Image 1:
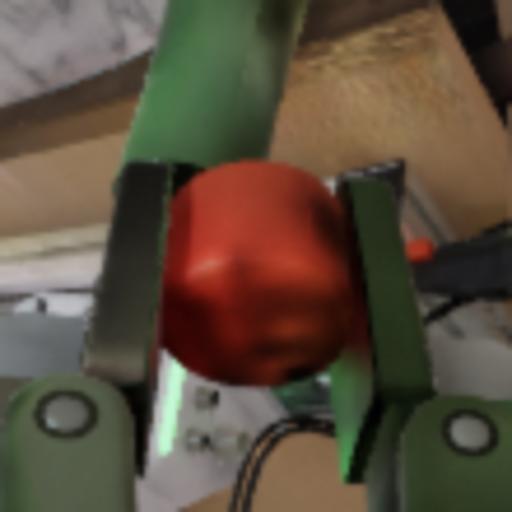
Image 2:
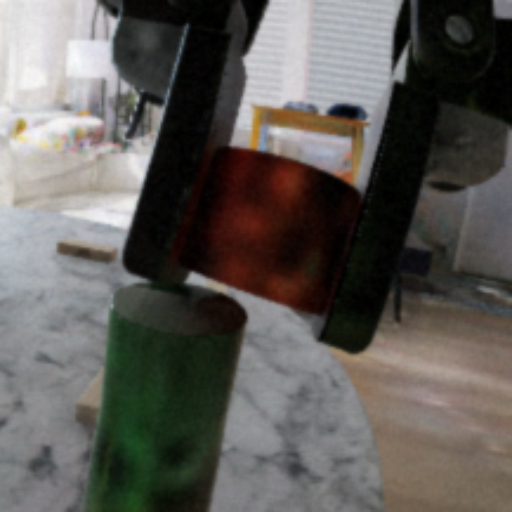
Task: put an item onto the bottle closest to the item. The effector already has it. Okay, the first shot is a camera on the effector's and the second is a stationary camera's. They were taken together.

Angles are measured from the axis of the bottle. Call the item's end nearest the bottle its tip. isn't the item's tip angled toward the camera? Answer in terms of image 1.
no

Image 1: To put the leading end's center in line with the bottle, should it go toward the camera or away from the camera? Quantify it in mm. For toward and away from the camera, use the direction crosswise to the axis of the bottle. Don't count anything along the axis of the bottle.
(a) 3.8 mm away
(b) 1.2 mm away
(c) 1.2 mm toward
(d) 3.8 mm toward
a

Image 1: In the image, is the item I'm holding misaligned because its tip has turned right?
No
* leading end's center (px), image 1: [255, 231]
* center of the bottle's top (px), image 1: [184, 206]
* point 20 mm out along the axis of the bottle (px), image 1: [152, 330]
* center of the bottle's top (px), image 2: [179, 305]
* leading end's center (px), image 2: [253, 288]
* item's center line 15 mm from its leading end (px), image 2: [284, 193]
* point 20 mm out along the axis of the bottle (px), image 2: [194, 174]
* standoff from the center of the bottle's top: 3.9 mm
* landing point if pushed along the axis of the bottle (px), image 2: [249, 312]
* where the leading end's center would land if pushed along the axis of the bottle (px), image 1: [259, 208]
